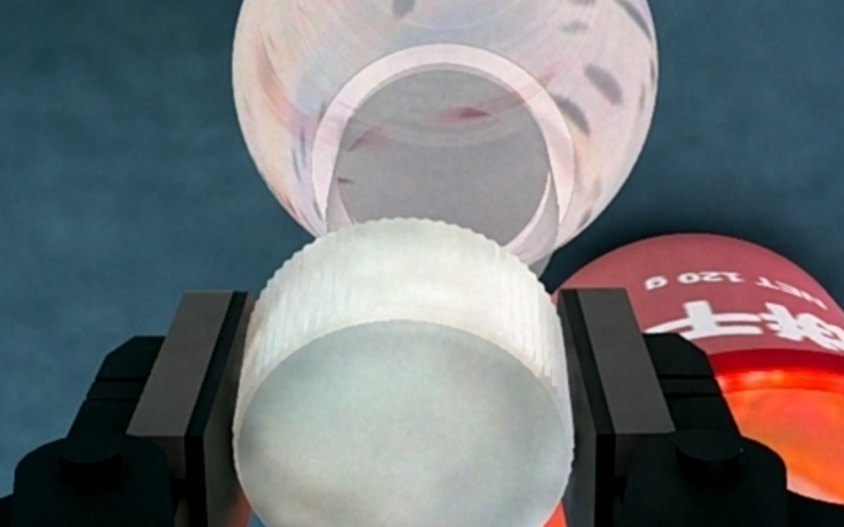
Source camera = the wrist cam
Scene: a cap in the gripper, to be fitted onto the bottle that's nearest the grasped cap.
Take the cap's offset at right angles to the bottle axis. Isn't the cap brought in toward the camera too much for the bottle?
No
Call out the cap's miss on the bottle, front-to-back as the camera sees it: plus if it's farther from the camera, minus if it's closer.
+9.1 mm
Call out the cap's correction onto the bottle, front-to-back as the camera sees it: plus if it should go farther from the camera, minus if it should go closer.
-9.1 mm
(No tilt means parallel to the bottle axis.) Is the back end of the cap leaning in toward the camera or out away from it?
away
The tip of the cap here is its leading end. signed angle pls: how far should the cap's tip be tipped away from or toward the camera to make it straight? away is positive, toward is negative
+10.9°
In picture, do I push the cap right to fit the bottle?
Yes
